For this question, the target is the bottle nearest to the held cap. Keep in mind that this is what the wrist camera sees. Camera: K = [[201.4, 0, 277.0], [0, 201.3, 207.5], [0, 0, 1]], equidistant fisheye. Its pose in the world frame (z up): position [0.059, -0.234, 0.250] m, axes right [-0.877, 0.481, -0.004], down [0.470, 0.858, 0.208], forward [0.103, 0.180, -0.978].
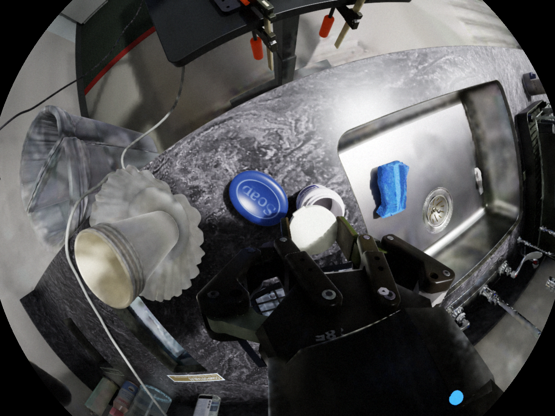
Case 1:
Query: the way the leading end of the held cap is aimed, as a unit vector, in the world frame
[0.01, -0.05, -1.00]
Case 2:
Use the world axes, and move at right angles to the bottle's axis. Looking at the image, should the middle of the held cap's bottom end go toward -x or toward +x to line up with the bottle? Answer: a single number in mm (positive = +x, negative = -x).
-17.8
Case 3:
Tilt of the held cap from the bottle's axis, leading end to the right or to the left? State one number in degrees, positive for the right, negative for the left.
-2.0
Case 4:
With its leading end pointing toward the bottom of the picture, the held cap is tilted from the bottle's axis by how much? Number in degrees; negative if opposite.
-2.2
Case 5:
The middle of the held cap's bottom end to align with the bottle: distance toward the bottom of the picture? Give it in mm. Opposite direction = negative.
-7.4
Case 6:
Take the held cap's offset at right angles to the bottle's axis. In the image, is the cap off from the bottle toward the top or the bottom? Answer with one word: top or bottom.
bottom
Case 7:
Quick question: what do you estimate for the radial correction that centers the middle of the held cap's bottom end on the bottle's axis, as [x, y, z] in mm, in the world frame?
[-17.8, 1.3, 0.0]
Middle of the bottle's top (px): (325, 215)
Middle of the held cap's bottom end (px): (312, 229)
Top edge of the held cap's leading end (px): (313, 204)
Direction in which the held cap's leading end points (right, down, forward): [-0.03, -0.25, 0.97]
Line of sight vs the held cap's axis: 23.3 degrees
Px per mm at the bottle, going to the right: 1.0
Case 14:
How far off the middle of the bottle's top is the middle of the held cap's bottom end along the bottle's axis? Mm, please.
Hard to tell from this far: roughly 17 to 38 mm. A closer look would settle it.
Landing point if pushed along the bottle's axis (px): (309, 222)
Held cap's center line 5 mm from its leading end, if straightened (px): (313, 230)
